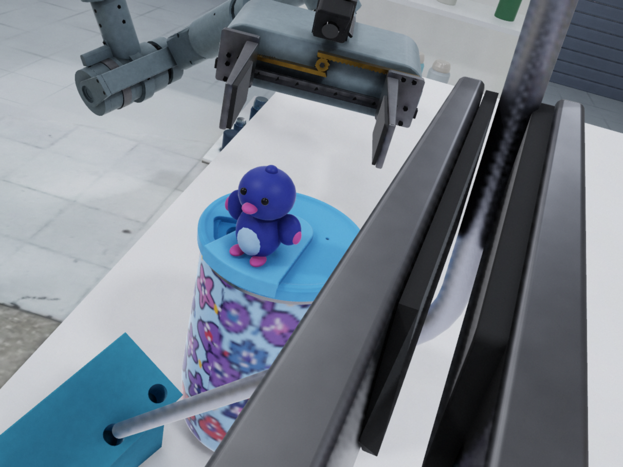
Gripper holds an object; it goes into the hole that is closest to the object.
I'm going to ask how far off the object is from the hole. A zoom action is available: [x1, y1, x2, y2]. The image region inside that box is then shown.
[60, 367, 160, 467]
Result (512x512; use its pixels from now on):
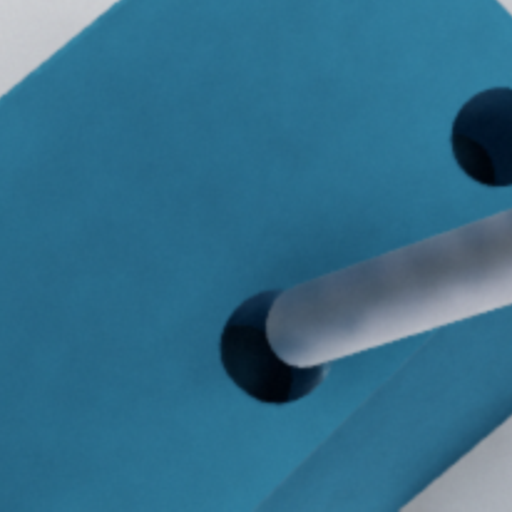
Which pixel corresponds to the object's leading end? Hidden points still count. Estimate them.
(303, 326)
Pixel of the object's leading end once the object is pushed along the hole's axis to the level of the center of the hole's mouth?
(250, 369)
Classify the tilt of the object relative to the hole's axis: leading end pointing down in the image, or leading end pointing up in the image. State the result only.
Down
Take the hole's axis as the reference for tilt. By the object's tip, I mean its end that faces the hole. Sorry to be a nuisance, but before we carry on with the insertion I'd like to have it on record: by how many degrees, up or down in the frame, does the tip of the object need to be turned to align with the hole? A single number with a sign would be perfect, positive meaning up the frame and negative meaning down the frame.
+3°
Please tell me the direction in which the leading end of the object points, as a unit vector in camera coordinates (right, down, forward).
[-0.63, 0.40, 0.67]
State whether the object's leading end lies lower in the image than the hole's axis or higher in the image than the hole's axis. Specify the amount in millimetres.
1.9 mm lower
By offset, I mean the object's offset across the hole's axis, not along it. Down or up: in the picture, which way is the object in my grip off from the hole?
down
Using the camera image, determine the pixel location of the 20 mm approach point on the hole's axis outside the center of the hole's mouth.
(322, 310)
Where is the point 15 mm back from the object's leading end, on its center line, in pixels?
(390, 289)
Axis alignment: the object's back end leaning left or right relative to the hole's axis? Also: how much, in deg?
13 degrees right
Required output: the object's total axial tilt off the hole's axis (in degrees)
14
